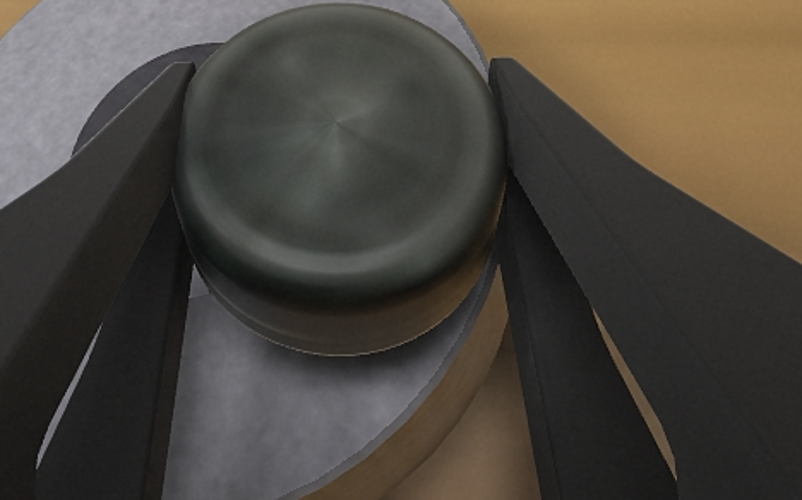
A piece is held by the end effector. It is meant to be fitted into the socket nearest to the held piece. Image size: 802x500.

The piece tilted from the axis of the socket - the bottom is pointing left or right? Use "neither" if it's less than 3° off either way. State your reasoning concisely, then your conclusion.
Bottom at (338, 194)
10 mm back along its center line: (337, 156)
If it were straight, that would be at (323, 163)
The difference has a component of 13.5 px right
At about 7.82 px/mm, that's 13.5 / 7.82 = 1.7 mm
Its top leans asin(1.7 / 10) = 10° that way, so its bottom points left
Answer: Left

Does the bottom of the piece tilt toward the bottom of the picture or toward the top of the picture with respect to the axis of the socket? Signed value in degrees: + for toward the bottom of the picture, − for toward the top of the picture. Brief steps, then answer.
Bottom at (338, 194)
10 mm back along its center line: (337, 156)
If it were straight, that would be at (323, 163)
The difference has a component of 6.5 px toward the top of the picture
At about 7.46 px/mm, that's 6.5 / 7.46 = 0.9 mm
Its top leans asin(0.9 / 10) = 5° that way, so its bottom points toward the bottom of the picture
Answer: 5

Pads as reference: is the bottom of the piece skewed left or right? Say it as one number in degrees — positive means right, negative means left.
1

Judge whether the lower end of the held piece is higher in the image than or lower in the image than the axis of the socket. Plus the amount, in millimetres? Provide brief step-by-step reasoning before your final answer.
Bottom at (338, 194), socket at (192, 159)
Gap along the axis ≈ 10.8 mm
Pushed straight in, it lands at (353, 222)
Its miss has a component of 77.4 px toward the bottom of the picture
Scale that way ≈ 6.35 px/mm
Offset = 77.4 / 6.35 = 12.2 mm
Answer: 12.2 mm lower

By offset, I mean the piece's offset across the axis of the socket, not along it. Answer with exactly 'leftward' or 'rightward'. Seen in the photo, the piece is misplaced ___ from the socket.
rightward

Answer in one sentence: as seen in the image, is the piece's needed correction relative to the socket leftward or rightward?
Its needed correction is leftward.
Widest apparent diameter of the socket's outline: 280 px
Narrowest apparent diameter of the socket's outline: 232 px
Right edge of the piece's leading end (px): (495, 193)
